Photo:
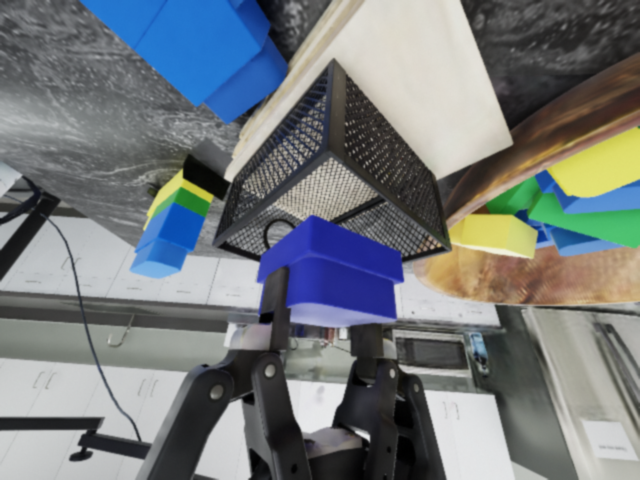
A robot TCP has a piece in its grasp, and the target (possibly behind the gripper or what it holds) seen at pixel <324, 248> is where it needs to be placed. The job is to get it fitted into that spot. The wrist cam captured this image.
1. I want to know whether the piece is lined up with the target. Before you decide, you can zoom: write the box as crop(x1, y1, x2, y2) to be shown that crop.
crop(180, 10, 560, 390)
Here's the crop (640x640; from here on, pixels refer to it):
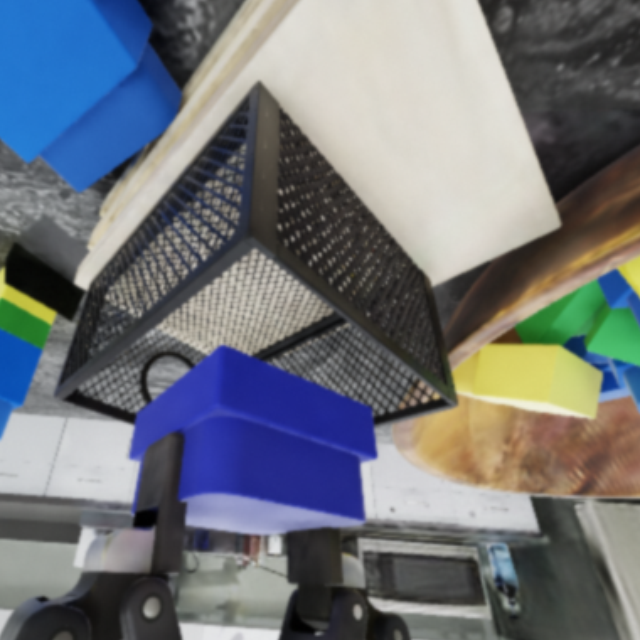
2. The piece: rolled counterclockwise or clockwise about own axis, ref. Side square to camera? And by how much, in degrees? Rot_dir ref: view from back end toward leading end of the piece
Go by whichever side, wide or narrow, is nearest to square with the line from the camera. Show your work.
Across its leading end, its midline runs from (170, 385) to (309, 431)
Square to the camera, that would run from (163, 407) to (333, 414)
So it's rolled about 35° clockwise
=> clockwise, 35 deg
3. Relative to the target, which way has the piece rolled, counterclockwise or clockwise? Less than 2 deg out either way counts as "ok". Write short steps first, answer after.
Across its leading end, its midline runs from (170, 385) to (309, 431)
Matched to the target, that would run from (177, 380) to (301, 434)
So it's rolled about 8° counterclockwise
=> counterclockwise
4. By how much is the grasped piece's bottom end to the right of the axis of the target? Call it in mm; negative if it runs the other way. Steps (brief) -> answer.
Leading end at (247, 411), target at (244, 401)
Gap along the axis ≈ 0.7 mm
Pushed straight in, it lands at (247, 409)
Its miss has a component of 4.1 px right
Scale that way ≈ 2.71 px/mm
Offset = 4.1 / 2.71 = 1.5 mm
=> 1.5
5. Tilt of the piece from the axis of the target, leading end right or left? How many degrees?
left, 1 deg
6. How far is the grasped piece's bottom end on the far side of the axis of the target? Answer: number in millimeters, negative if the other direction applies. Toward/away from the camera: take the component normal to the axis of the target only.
6.4
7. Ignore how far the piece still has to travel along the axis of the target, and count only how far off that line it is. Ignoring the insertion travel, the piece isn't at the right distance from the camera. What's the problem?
It's too far from the camera.
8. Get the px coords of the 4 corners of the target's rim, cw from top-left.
(62, 399), (255, 247), (451, 404), (240, 459)
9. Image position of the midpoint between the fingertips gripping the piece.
(247, 451)
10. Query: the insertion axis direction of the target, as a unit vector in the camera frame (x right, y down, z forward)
[0.07, -0.88, 0.47]
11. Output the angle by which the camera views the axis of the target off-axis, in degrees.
64 deg
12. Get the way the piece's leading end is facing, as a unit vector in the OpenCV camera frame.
[0.05, -0.88, 0.46]
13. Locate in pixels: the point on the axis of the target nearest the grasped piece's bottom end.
(244, 403)
